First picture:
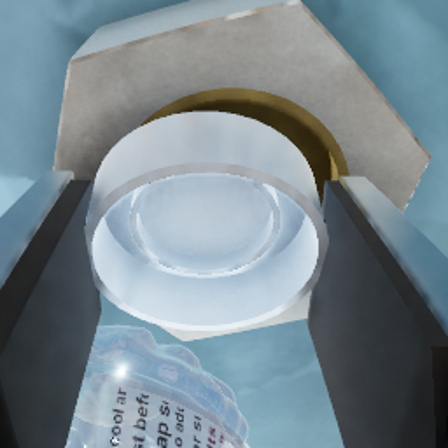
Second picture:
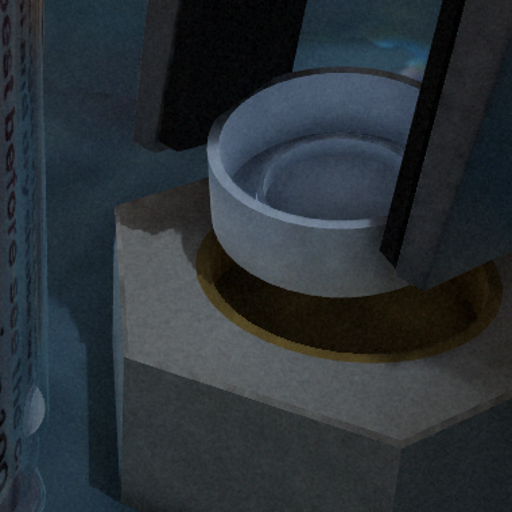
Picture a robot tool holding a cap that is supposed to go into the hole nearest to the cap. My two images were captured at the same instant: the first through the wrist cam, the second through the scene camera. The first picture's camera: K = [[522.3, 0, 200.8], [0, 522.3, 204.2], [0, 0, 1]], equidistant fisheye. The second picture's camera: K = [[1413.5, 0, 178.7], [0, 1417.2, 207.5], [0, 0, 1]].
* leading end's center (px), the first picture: (204, 202)
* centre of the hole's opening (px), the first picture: (231, 203)
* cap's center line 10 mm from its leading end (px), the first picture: (205, 250)
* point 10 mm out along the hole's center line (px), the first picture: (233, 238)
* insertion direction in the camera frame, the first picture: [0.02, -0.53, 0.85]
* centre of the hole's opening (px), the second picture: (348, 270)
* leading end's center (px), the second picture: (339, 214)
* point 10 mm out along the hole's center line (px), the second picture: (355, 204)
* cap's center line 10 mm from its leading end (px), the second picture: (340, 154)
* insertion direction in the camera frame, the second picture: [-0.04, 0.86, 0.51]
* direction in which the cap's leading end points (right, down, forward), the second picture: [0.07, 0.77, 0.63]
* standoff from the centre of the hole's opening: 5.2 mm
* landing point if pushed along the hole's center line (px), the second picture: (336, 247)
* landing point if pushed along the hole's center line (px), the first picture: (205, 185)
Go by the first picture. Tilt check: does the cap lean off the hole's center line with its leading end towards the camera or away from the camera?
towards
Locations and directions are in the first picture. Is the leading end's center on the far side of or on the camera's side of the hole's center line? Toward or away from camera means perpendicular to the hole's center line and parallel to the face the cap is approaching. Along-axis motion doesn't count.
camera's side
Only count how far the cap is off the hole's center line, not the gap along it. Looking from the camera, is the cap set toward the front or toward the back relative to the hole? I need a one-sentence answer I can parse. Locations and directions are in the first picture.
It is set toward the front.
